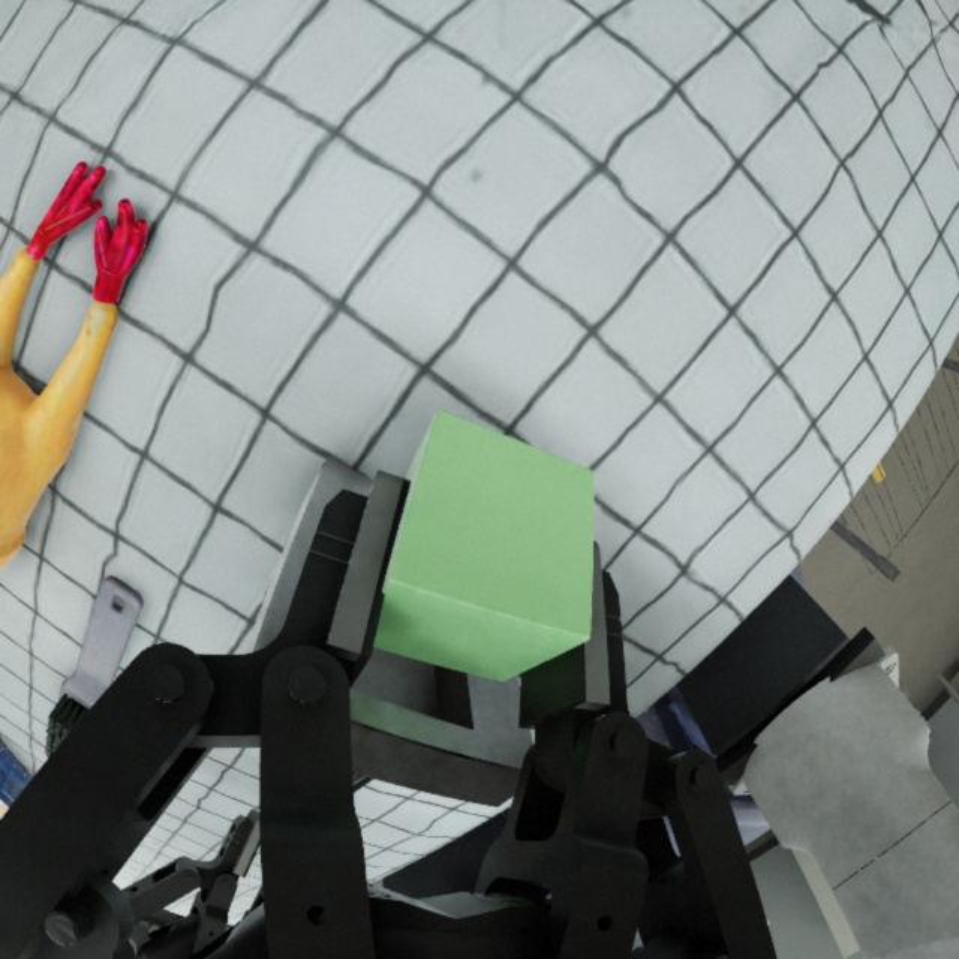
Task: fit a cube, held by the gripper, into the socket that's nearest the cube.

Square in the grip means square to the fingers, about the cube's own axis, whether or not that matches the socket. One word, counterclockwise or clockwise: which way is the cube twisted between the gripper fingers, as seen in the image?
clockwise
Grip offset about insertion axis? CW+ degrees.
+2°
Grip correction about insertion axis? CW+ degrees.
-2°
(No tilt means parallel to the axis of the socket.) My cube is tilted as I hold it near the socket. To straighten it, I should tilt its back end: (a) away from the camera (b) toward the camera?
a
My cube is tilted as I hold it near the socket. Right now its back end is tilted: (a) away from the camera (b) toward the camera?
b
